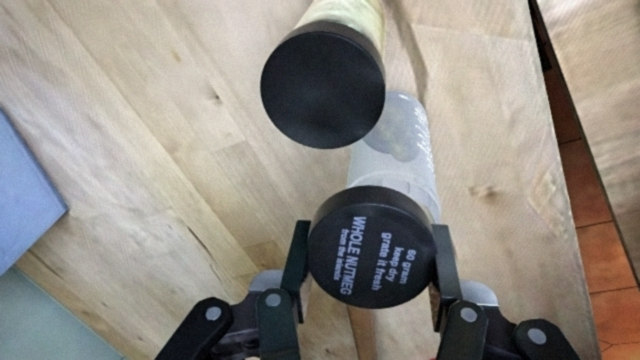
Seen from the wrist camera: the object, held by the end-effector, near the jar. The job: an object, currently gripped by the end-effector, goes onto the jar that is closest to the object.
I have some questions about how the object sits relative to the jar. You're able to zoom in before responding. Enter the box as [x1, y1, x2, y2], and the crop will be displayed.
[270, 90, 530, 350]
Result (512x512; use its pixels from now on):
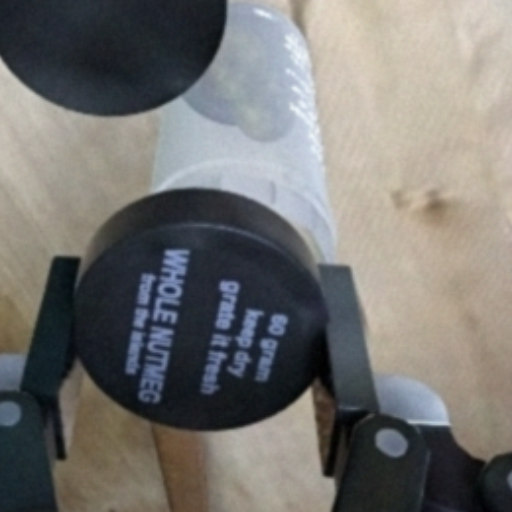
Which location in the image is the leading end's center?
[197, 294]
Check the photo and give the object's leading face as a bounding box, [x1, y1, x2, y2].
[78, 187, 321, 388]
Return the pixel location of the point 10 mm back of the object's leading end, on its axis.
[197, 324]
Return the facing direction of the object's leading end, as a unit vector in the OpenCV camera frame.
[0.11, -0.45, 0.89]
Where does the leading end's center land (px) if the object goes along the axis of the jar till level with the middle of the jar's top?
[202, 236]
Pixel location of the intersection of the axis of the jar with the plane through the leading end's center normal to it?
[232, 332]
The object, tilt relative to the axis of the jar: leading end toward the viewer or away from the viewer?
away
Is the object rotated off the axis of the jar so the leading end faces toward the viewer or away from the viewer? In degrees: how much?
9° away
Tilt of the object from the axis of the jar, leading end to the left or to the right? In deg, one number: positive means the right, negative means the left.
-3
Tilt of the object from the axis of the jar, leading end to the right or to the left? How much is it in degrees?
3° left
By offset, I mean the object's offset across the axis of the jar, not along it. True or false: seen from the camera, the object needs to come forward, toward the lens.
False
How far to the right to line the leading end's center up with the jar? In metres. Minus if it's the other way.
0.008
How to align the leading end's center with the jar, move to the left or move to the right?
right
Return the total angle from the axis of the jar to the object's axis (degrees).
10
